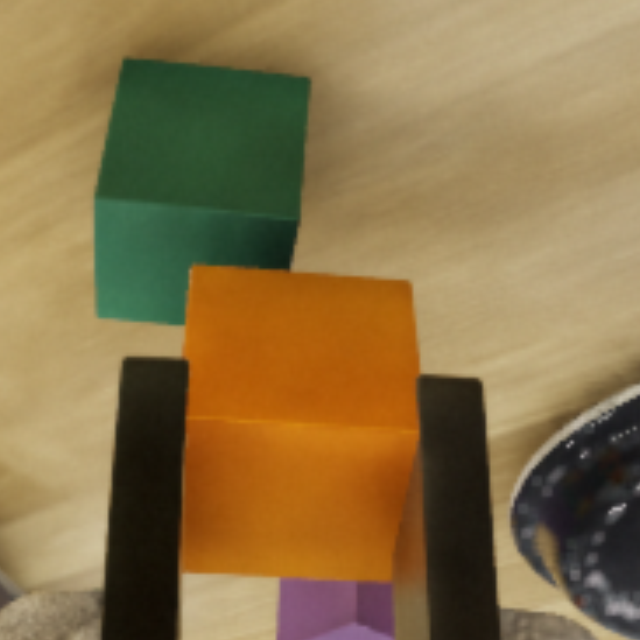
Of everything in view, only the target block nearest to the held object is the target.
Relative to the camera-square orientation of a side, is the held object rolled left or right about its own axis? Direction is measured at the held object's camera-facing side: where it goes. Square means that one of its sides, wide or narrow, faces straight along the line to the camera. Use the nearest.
right
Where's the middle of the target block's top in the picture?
[191, 272]
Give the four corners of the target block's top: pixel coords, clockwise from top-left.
[91, 198], [301, 220], [279, 338], [94, 320]
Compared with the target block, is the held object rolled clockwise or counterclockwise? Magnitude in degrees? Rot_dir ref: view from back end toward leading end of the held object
1° counterclockwise
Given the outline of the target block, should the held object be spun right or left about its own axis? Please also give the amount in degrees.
1° right
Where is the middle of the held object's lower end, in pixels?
[291, 351]
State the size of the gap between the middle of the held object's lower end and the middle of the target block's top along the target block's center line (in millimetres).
11.1
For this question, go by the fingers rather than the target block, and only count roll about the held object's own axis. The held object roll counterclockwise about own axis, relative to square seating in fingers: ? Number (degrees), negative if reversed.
0
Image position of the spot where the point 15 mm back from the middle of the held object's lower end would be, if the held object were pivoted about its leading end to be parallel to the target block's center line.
[285, 456]
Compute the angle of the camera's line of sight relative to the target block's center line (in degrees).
53
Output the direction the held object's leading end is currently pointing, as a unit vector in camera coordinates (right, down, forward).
[-0.10, -0.74, 0.66]
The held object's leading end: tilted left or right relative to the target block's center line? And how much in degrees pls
2° left
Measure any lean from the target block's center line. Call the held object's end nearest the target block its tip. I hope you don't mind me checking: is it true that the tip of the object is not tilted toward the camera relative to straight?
Yes
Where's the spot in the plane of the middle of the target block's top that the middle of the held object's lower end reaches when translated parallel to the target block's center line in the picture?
[296, 279]
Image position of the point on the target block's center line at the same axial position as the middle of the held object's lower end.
[182, 344]
